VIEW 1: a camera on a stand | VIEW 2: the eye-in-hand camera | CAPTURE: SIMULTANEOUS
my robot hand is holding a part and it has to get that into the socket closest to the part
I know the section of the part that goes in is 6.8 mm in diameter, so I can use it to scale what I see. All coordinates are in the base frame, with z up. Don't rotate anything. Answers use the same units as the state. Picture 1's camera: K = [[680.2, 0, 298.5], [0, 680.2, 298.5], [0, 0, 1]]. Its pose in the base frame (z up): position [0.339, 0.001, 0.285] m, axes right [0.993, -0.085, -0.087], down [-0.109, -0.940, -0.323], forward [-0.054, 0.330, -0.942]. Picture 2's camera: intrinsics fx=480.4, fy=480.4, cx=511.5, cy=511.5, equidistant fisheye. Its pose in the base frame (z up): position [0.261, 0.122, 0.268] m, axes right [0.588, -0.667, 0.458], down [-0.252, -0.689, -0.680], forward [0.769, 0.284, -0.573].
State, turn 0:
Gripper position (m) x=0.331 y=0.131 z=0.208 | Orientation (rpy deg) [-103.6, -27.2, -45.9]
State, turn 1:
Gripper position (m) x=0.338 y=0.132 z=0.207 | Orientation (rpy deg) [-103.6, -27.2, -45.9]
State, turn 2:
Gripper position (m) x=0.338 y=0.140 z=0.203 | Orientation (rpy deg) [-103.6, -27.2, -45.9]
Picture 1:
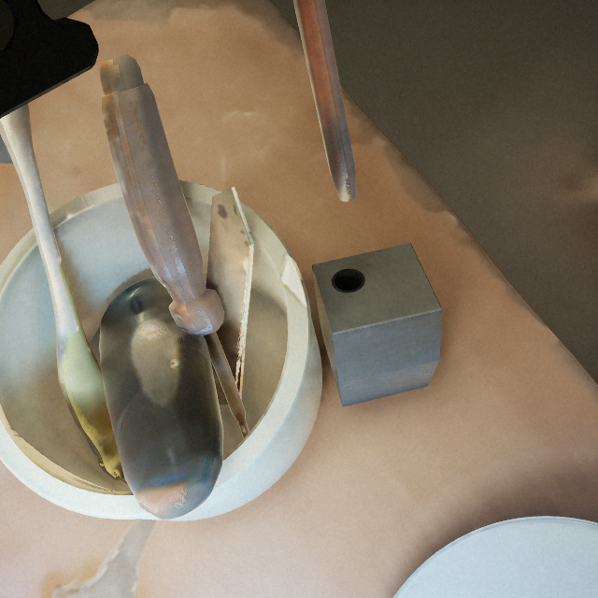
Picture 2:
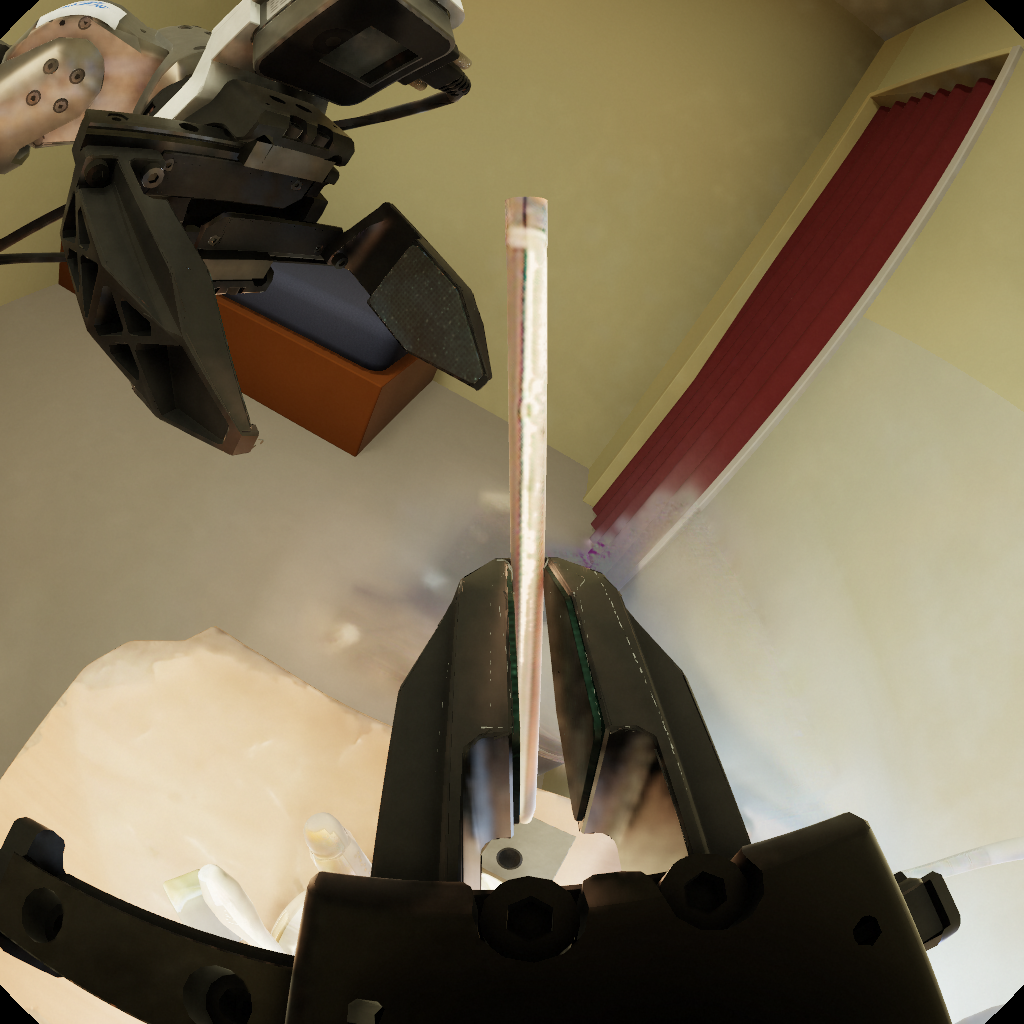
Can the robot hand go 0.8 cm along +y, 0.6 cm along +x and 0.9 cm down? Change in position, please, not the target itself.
x=0.006 y=0.008 z=-0.009
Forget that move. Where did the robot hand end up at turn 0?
x=0.331 y=0.131 z=0.208
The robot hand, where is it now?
x=0.338 y=0.140 z=0.203
